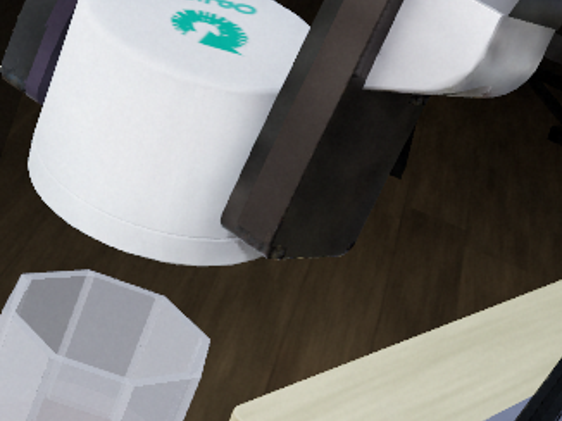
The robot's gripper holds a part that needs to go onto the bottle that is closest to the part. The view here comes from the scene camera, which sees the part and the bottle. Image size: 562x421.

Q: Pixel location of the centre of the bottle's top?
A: (110, 325)
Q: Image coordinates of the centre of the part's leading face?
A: (164, 189)
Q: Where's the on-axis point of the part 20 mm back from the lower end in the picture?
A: (203, 49)
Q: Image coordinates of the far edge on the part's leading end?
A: (185, 129)
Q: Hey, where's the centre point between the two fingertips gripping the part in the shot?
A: (173, 169)
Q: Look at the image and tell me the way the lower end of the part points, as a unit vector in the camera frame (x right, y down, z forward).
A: [-0.34, 0.82, 0.46]
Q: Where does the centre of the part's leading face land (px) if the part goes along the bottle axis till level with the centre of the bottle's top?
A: (111, 326)
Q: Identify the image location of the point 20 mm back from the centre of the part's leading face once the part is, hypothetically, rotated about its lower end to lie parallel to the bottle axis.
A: (219, 46)
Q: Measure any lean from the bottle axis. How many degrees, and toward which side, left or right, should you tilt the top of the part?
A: 5 degrees, right
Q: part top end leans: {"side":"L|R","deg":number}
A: {"side":"L","deg":5}
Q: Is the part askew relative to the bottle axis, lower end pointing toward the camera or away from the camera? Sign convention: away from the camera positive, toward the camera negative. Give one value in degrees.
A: 7
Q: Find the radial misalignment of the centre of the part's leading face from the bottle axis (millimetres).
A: 0 mm
